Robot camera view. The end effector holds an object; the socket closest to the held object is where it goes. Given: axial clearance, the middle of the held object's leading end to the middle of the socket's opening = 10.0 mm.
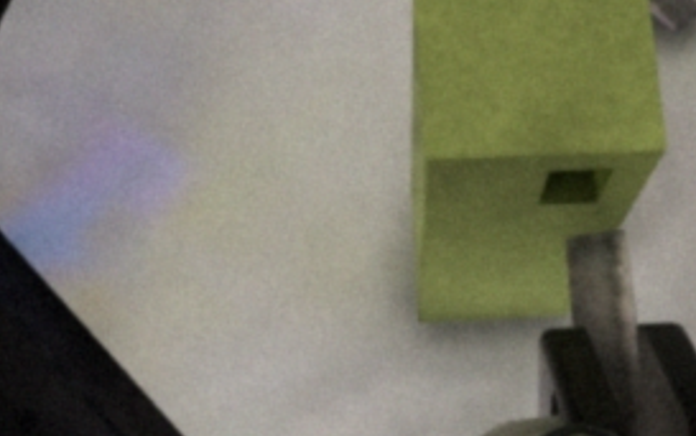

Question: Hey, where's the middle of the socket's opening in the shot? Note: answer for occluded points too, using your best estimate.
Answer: (574, 187)
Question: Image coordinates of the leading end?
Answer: (598, 247)
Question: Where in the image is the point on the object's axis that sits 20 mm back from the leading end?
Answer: (610, 361)
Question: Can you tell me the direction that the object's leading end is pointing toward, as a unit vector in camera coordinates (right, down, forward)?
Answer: [-0.05, -0.93, 0.35]
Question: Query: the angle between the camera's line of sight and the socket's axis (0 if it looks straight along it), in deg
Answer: 70°
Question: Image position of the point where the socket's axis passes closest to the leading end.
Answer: (580, 243)
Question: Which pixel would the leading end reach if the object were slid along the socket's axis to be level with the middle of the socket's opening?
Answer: (592, 192)
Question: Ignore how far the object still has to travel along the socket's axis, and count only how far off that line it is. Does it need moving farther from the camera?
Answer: No.
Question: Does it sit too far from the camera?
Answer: Yes.
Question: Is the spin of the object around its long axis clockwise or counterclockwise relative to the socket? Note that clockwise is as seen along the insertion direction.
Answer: Counterclockwise
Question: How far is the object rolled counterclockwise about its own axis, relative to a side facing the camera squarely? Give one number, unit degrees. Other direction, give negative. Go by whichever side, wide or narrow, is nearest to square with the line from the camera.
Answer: 3
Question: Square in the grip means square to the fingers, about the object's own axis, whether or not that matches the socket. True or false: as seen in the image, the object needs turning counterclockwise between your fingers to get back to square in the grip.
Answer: False
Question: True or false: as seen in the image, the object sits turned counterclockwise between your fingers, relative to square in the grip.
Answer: True
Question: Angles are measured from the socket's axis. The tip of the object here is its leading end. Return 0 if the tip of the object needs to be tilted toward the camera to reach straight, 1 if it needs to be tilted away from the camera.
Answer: 0
